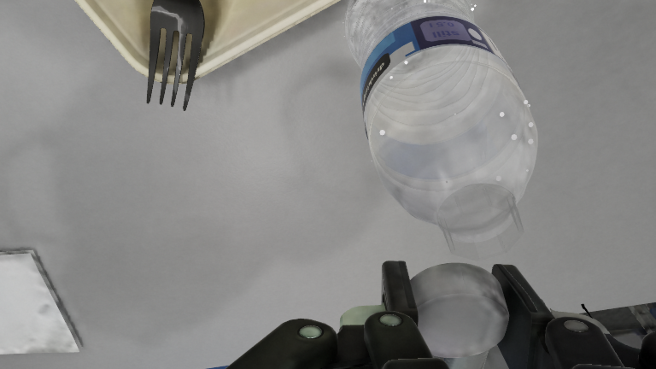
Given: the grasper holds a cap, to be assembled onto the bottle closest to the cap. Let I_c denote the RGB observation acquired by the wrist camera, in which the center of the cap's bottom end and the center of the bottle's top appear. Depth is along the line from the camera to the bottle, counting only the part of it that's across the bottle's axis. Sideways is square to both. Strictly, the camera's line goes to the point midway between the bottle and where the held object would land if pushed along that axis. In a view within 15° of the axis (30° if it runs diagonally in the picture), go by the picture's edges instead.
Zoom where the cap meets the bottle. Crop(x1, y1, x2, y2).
crop(350, 99, 620, 369)
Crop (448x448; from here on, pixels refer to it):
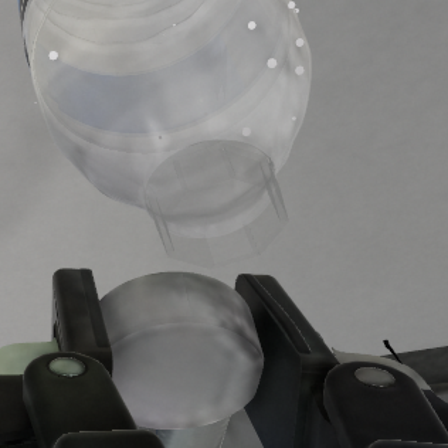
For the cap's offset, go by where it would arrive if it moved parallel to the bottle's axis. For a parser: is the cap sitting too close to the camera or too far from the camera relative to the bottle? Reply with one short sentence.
It is too far from the camera.
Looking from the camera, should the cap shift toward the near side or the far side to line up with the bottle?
Near side
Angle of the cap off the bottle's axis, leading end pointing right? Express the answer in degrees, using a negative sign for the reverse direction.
3
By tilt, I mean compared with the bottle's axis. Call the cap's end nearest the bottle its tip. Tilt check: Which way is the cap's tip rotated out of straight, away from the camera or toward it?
The tip is rotated 2° away from the camera.
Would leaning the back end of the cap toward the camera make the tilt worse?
Yes
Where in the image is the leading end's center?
x=167, y=326
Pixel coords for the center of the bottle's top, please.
x=222, y=223
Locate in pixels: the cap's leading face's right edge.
x=250, y=309
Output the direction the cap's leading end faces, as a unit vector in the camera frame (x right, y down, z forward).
[0.04, -0.61, 0.79]
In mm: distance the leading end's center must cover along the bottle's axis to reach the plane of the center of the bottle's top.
12.3 mm
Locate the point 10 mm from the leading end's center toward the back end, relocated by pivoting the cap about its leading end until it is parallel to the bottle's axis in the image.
x=178, y=371
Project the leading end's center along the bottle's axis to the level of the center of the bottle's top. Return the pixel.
x=154, y=276
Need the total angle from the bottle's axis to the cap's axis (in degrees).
3°
